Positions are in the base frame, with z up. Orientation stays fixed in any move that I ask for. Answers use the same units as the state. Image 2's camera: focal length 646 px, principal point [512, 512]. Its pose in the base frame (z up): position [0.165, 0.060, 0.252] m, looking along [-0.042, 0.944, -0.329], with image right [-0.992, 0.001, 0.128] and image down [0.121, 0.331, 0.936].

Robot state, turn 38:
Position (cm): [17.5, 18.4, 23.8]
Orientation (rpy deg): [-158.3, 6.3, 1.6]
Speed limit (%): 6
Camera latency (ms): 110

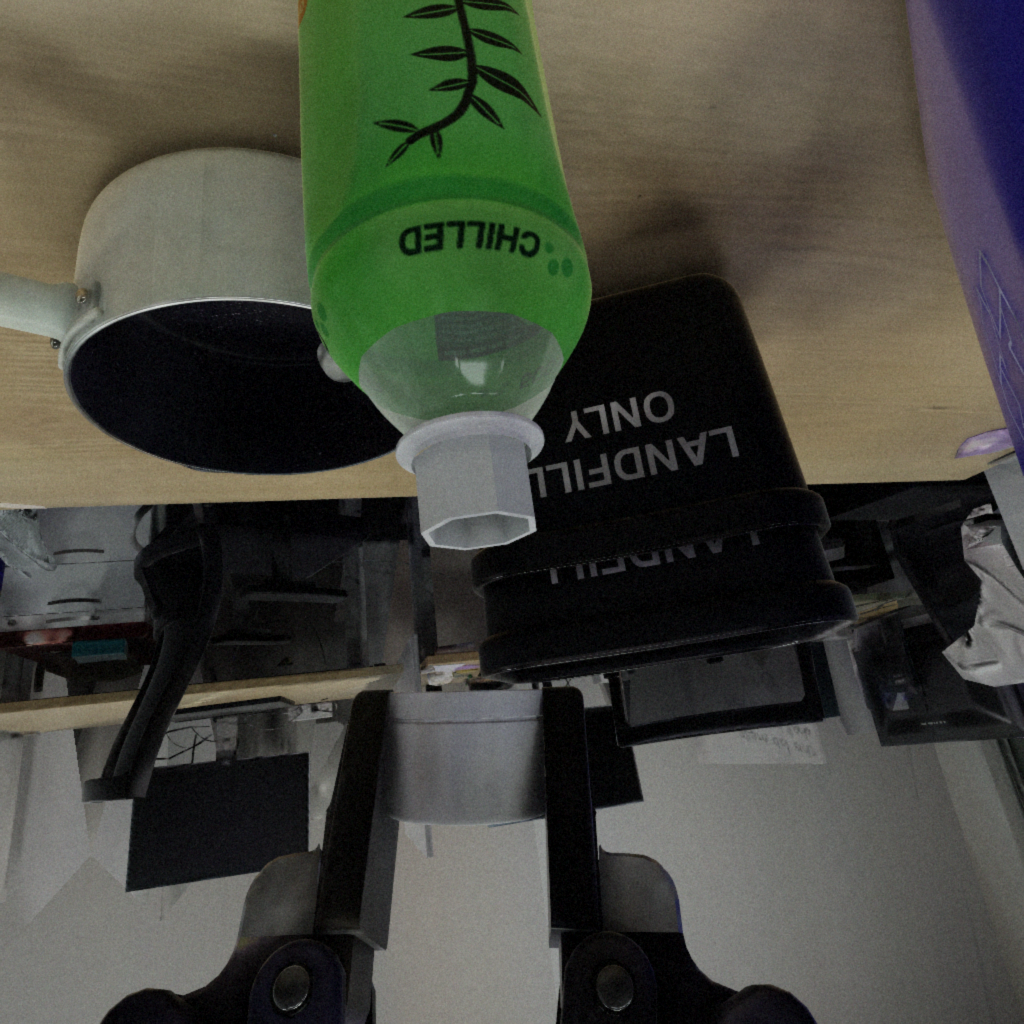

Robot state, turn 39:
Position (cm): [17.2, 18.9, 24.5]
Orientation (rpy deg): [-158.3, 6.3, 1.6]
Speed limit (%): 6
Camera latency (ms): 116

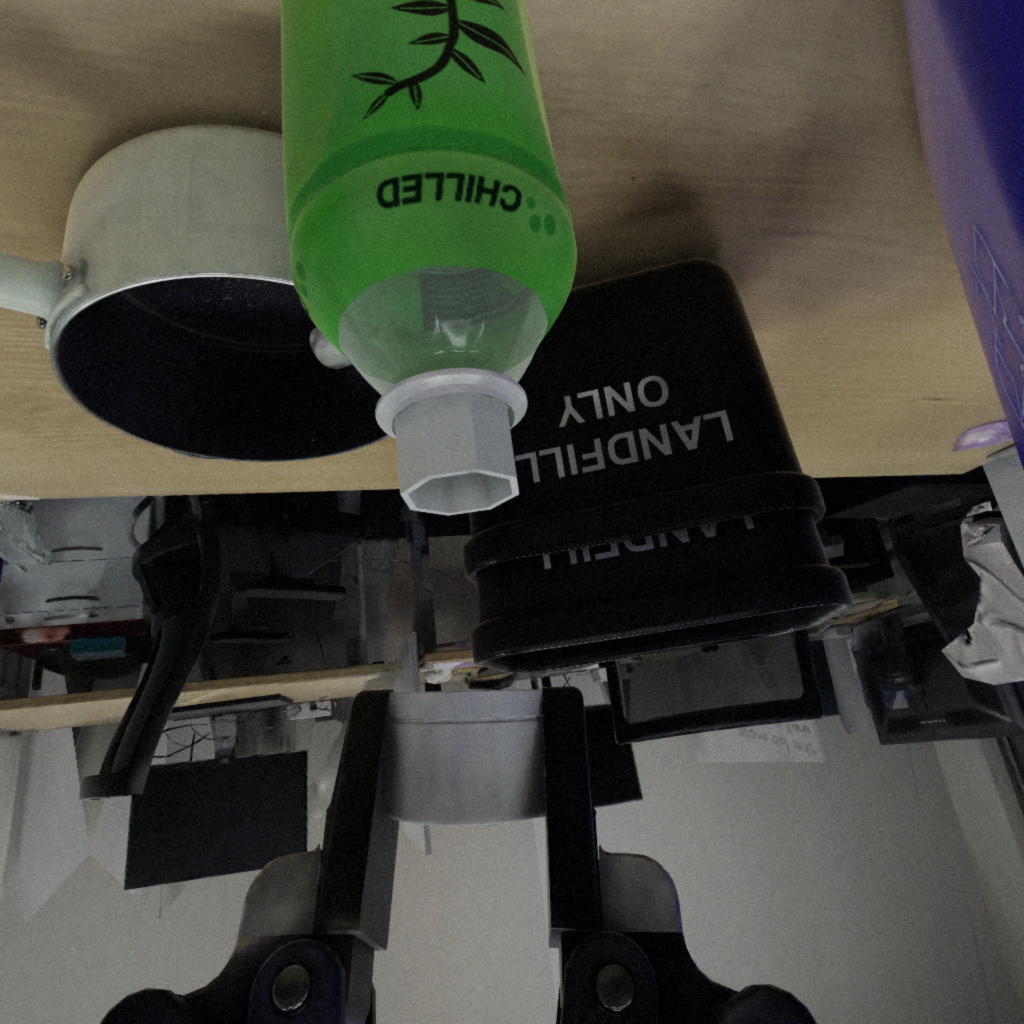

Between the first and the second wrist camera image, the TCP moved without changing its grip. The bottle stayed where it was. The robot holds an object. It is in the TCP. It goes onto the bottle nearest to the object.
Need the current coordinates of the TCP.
[17.2, 18.9, 24.5]

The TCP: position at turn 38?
[17.5, 18.4, 23.8]
